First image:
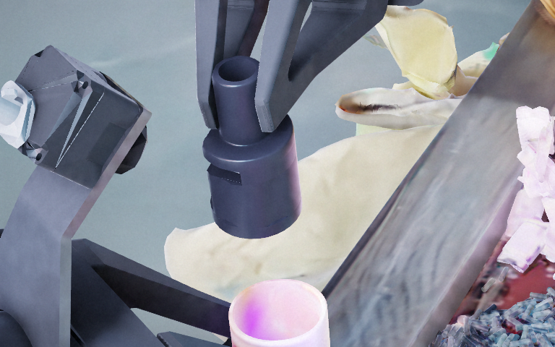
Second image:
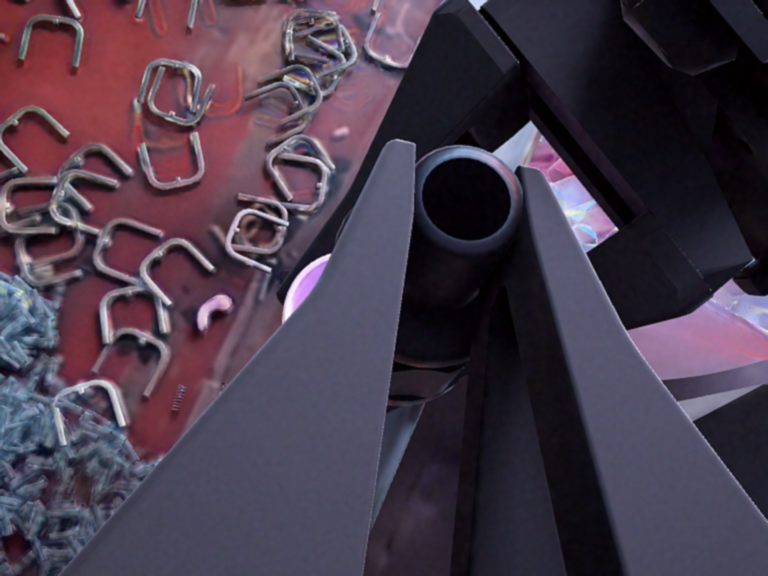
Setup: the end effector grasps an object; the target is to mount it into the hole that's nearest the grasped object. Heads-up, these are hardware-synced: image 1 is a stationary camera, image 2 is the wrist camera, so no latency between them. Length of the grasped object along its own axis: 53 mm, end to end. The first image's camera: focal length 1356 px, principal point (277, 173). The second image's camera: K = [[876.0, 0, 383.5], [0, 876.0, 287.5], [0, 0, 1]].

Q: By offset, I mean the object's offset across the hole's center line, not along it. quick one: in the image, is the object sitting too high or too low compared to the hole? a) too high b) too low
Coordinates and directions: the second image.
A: b

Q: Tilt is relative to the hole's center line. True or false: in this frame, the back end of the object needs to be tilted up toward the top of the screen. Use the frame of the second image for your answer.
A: False

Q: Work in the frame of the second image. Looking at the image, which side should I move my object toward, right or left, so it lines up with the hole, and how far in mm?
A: Left, 4.0 mm

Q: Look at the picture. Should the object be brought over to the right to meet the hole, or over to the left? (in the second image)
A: left
